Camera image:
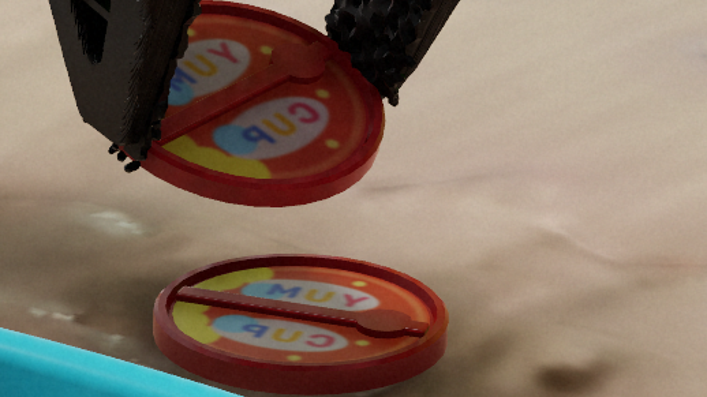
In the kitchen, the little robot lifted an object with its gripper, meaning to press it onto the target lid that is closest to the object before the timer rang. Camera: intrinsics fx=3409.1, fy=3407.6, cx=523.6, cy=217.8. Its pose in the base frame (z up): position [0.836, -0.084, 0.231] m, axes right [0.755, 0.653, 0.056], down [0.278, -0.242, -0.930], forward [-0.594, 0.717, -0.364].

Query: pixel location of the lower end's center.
[236, 109]
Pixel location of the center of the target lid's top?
[301, 307]
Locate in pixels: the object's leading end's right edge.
[380, 135]
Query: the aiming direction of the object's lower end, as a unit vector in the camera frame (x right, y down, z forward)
[-0.26, 0.75, 0.61]
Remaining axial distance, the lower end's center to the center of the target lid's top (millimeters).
32 mm
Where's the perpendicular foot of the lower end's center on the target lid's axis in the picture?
[308, 132]
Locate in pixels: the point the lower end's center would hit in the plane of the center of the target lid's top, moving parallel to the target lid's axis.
[231, 282]
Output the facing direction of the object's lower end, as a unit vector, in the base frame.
[-0.35, 0.09, -0.93]
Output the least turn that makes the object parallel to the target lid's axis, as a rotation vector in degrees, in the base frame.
[-5, -20, 0]
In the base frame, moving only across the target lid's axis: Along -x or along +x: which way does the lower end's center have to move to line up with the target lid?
+x
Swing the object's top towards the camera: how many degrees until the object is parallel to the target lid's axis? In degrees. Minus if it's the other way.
-18
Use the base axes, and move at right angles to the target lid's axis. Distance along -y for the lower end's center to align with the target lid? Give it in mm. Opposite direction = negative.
-1
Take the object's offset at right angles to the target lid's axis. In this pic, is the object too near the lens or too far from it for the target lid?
Too far
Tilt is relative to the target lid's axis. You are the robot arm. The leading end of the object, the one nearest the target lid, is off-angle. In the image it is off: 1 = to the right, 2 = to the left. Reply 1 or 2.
2
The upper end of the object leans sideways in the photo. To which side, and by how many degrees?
Right, 11°
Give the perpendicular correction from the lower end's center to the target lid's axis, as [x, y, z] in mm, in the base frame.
[15.8, 1.1, 0.0]
